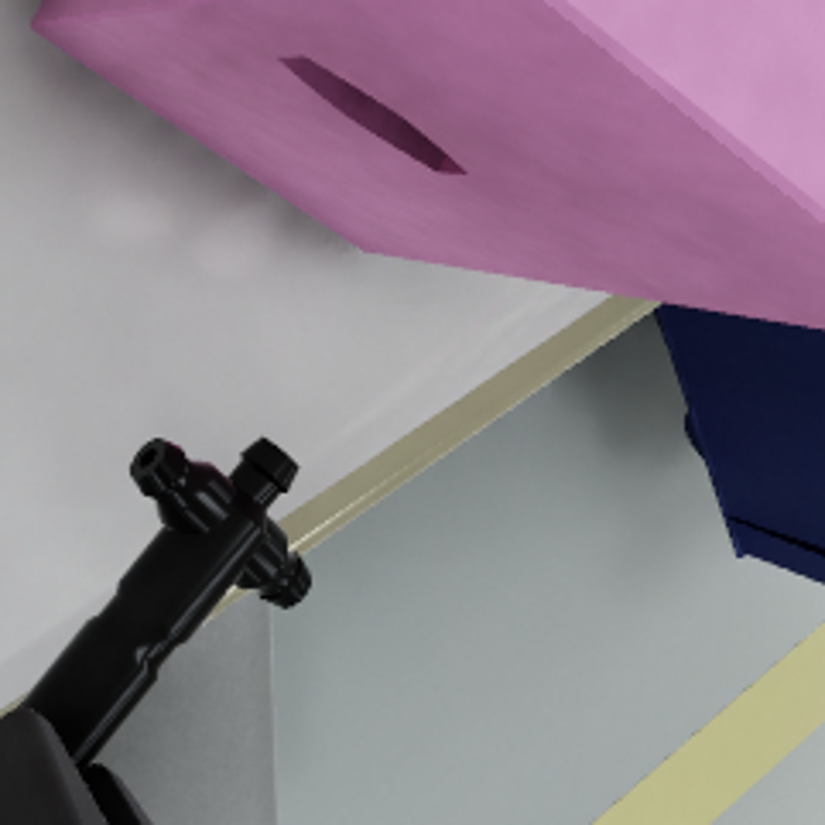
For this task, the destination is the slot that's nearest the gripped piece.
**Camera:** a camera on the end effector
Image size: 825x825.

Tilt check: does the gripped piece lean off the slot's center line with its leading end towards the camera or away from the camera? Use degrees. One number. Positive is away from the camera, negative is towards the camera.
3

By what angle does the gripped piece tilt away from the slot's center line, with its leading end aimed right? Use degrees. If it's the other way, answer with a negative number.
11

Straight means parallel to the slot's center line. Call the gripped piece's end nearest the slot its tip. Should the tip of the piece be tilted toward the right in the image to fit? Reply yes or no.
no

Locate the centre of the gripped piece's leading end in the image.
[280, 451]

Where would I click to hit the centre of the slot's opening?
[373, 116]

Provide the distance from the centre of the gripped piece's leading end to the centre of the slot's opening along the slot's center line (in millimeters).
33 mm

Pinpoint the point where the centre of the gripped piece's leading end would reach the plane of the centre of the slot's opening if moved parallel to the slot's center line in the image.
[434, 153]
